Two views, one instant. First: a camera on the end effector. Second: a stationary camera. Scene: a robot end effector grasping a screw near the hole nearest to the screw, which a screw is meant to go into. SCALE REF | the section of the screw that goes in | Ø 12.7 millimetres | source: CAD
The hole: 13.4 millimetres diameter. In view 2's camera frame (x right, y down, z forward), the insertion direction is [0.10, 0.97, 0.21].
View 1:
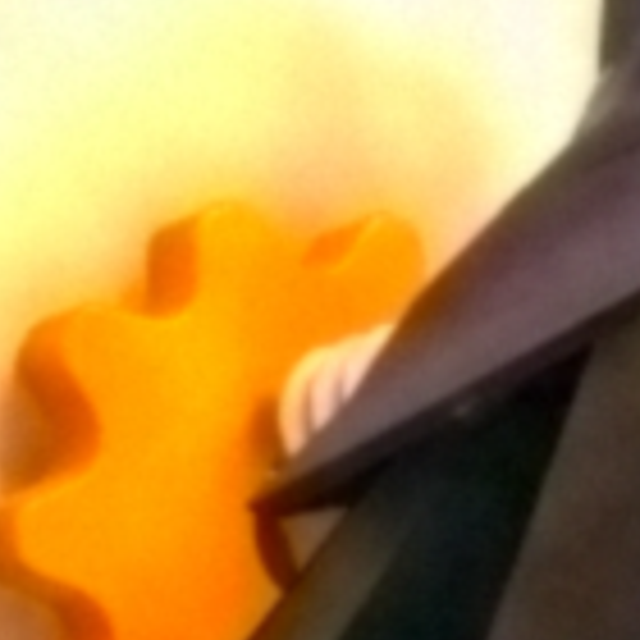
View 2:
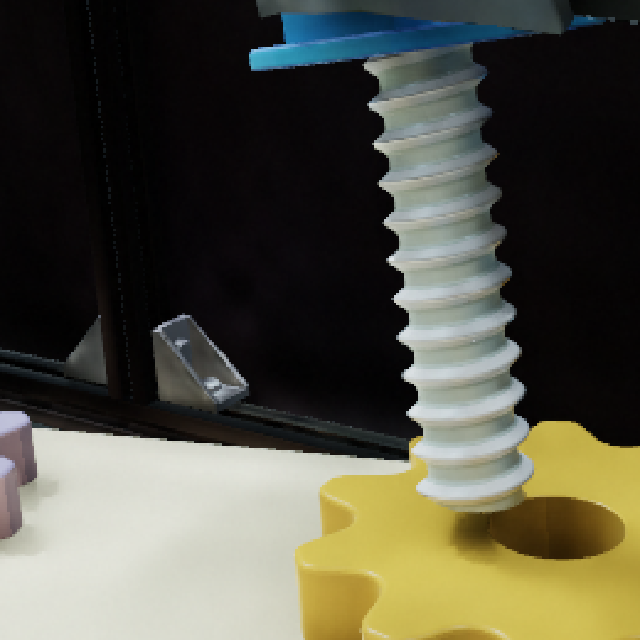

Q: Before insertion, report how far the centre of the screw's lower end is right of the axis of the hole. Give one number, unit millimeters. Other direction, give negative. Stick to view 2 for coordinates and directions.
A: -8
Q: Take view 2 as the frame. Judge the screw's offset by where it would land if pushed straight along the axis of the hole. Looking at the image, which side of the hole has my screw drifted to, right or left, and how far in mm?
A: Left, 8 mm
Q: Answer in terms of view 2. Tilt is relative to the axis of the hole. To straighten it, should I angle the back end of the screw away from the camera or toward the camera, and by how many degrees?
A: Toward the camera, 7 degrees
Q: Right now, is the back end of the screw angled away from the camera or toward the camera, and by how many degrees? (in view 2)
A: Away from the camera, 7 degrees
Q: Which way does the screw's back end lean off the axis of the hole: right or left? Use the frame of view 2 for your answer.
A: left
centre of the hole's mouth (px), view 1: [330, 528]
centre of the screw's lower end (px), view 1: [326, 418]
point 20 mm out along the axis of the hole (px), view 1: [469, 505]
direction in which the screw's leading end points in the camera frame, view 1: [-0.75, 0.25, 0.61]
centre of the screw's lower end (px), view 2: [471, 498]
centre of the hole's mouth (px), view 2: [556, 525]
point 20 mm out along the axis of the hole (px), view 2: [547, 342]
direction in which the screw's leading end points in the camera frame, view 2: [0.14, 0.99, 0.09]
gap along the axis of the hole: 4 mm
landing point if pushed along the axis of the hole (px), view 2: [473, 531]
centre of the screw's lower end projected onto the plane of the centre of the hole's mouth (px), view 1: [303, 424]
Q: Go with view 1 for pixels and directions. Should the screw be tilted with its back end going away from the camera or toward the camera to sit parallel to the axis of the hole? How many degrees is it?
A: 7 deg toward
